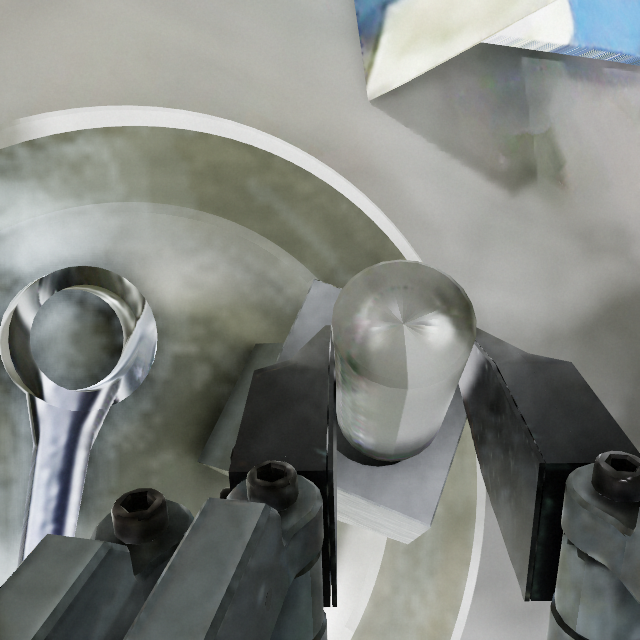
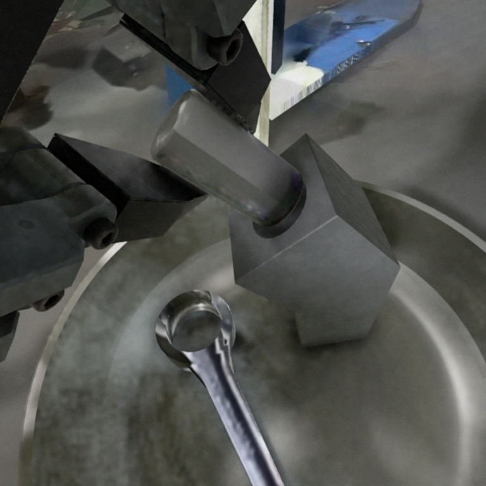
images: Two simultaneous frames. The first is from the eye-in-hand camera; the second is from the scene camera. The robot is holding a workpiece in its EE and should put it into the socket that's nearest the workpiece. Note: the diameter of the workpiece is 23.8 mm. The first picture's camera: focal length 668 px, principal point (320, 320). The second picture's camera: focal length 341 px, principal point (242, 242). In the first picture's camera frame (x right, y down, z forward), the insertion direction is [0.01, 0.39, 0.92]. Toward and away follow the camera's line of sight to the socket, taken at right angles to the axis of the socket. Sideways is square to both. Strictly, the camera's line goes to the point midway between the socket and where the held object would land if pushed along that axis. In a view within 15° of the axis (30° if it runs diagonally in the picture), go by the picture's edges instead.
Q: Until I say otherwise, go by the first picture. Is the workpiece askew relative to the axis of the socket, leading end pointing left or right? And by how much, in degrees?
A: right, 3°

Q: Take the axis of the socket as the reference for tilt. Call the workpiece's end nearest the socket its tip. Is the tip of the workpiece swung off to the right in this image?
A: Yes.

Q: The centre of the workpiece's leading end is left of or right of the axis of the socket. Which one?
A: right

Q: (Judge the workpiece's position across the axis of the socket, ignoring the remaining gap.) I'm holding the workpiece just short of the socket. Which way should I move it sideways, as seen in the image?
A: Left.

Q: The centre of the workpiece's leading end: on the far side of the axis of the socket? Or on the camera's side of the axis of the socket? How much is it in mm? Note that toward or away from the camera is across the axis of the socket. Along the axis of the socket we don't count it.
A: camera's side, 0.1 mm

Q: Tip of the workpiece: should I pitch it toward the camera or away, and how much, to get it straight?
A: Away, 3°

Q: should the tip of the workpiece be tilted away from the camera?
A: yes
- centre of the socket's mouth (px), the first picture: (376, 409)
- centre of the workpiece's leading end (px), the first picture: (388, 410)
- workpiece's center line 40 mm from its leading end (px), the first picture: (401, 336)
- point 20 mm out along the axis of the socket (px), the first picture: (382, 383)
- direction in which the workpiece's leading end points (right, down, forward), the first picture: [0.04, 0.44, 0.89]
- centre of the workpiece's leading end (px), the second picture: (279, 198)
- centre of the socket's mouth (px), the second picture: (277, 206)
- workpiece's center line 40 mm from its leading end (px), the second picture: (189, 136)
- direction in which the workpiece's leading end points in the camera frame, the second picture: [0.74, 0.41, 0.53]
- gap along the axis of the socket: 2.5 mm
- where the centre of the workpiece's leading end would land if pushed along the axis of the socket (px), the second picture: (283, 202)
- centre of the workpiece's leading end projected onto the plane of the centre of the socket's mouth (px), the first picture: (387, 413)

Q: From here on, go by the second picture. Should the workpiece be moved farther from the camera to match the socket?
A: Yes

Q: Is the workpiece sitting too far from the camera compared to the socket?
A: No
